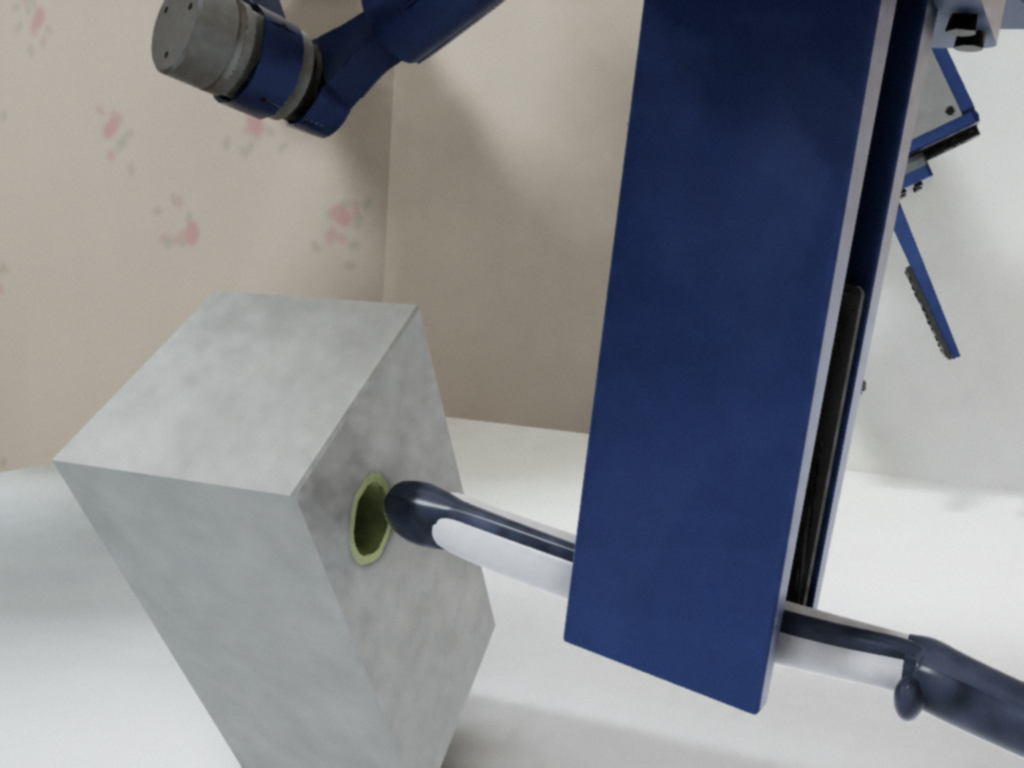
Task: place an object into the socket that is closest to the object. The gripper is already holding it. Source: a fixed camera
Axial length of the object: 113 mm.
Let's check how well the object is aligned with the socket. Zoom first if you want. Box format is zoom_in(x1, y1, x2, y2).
zoom_in(270, 280, 640, 650)
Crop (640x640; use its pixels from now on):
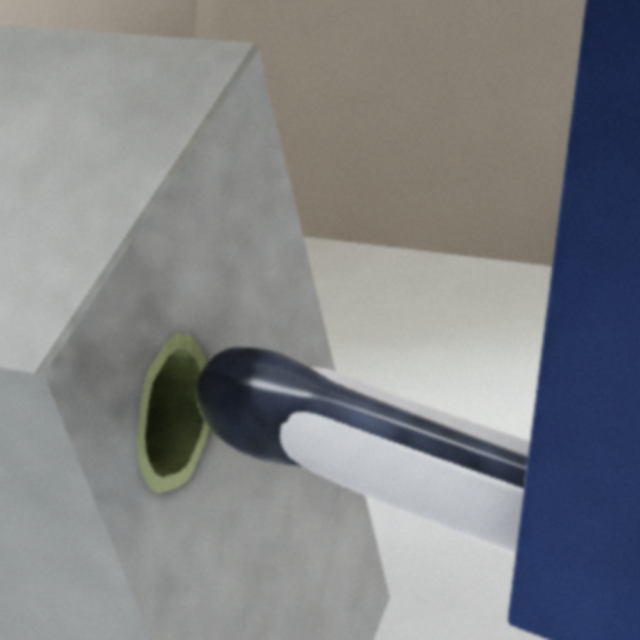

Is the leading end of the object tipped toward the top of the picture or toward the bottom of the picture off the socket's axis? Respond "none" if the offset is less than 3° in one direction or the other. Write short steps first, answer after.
Leading end at (219, 390)
30 mm back along its center line: (482, 474)
If it were straight, that would be at (519, 434)
The difference has a component of 44.7 px toward the bottom of the picture
At about 11.48 px/mm, that's 44.7 / 11.48 = 3.9 mm
Its back end leans asin(3.9 / 30) = 7° that way, so its leading end points toward the top of the picture
Final answer: up

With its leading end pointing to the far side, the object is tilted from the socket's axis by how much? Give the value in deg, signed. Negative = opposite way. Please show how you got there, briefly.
If it were straight, the object would be seen about 65° from end-on
It's seen about 52° from end-on
Its back end leans 65 - 52 = 13° to the near side, so its leading end points to the far side
Final answer: 13

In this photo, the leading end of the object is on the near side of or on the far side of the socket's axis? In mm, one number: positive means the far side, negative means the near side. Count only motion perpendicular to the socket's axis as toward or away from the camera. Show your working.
Leading end at (219, 390), socket at (176, 413)
Gap along the axis ≈ 3.7 mm
Pushed straight in, it lands at (185, 385)
Its miss has a component of 4.2 px to the far side
Scale that way ≈ 4.58 px/mm
Offset = 4.2 / 4.58 = 0.9 mm
Final answer: 0.9

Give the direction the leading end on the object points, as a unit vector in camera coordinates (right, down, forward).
[-0.82, -0.17, 0.54]

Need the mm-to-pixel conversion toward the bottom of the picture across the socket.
10.5

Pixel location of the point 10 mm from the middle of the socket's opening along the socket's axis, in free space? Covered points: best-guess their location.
(271, 428)

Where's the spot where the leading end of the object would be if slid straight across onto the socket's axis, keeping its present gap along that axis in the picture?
(210, 419)
